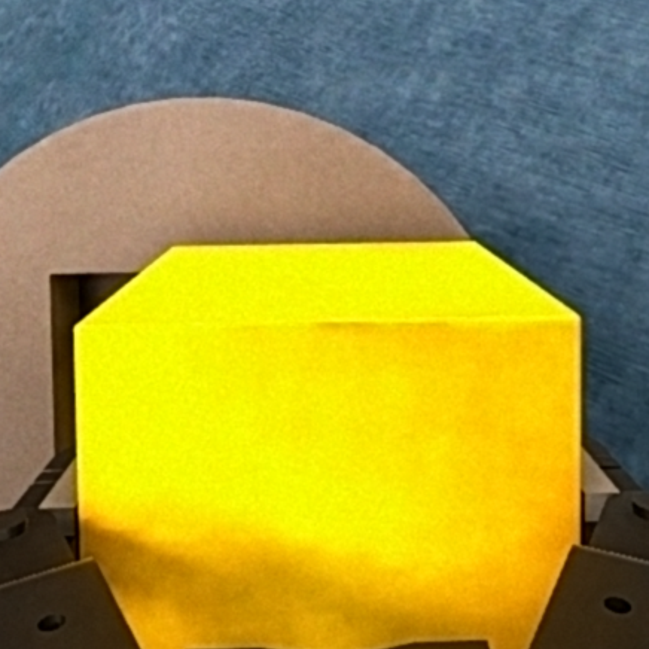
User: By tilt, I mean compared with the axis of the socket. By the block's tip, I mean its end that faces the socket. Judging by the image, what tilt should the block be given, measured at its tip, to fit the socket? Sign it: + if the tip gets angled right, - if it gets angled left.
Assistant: 2°
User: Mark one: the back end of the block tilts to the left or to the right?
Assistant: right
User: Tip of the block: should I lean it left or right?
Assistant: Right.
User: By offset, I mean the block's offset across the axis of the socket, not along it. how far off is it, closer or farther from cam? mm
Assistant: closer, 14 mm
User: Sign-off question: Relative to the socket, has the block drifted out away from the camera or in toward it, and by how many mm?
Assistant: In toward the camera, 14 mm
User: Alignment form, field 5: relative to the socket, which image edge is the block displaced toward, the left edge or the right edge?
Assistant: Right edge
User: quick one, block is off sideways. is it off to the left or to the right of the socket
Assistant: to the right
